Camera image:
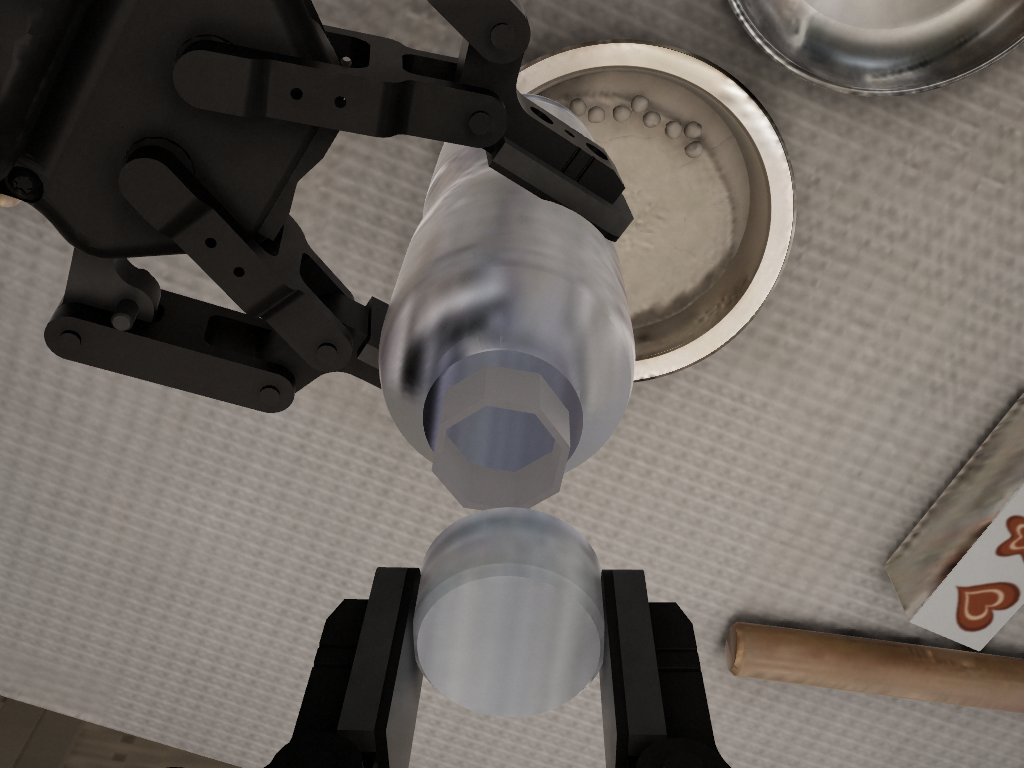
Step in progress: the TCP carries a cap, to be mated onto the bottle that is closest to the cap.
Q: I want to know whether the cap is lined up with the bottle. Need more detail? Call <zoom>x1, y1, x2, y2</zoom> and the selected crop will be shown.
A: <zoom>320, 330, 740, 750</zoom>
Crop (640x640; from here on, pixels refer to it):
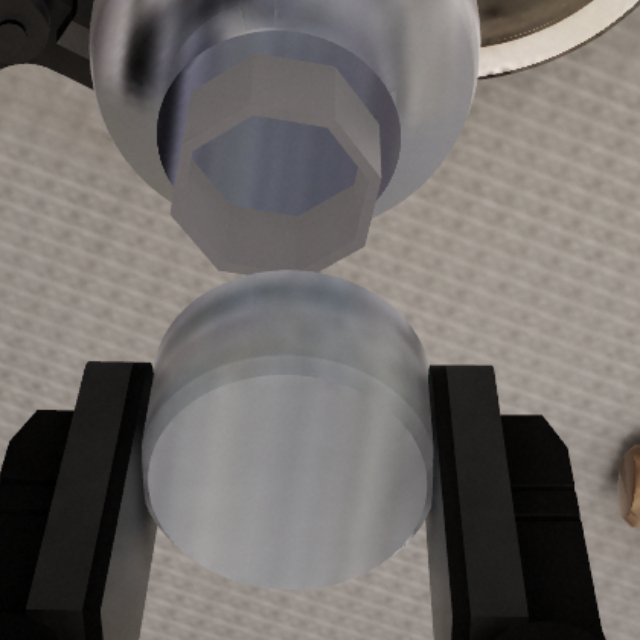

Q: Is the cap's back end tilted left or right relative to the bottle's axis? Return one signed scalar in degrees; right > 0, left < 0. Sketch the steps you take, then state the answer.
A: Leading end at (291, 385)
10 mm back along its center line: (289, 444)
If it were straight, that would be at (288, 445)
The difference has a component of 0.7 px right
At about 9.32 px/mm, that's 0.7 / 9.32 = 0.1 mm
Its back end leans asin(0.1 / 10) = 1° that way, so its leading end points left
=> +1

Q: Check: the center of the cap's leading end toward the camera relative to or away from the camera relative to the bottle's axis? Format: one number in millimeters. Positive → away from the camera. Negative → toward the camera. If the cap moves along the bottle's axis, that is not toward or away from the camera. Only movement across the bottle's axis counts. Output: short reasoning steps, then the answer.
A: Leading end at (291, 385), bottle at (274, 196)
Gap along the axis ≈ 20.8 mm
Pushed straight on, it lands at (297, 277)
Its miss has a component of 79.1 px away from the camera
Scale that way ≈ 6.79 px/mm
Offset = 79.1 / 6.79 = 11.6 mm
=> +11.6

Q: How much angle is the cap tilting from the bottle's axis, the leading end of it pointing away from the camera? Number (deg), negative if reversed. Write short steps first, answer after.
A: Leading end at (291, 385)
10 mm back along its center line: (289, 444)
If it were straight, that would be at (288, 445)
The difference has a component of 0.9 px toward the camera
At about 7.18 px/mm, that's 0.9 / 7.18 = 0.1 mm
Its back end leans asin(0.1 / 10) = 1° that way, so its leading end points away from the camera
=> +1

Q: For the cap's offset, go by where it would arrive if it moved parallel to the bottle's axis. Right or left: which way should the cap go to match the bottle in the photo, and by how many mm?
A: Left, 3.5 mm

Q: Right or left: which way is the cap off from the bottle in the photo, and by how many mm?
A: Right, 3.5 mm
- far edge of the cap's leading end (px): (283, 491)
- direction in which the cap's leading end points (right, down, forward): [0.03, -0.47, 0.88]
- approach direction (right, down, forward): [0.03, -0.48, 0.88]
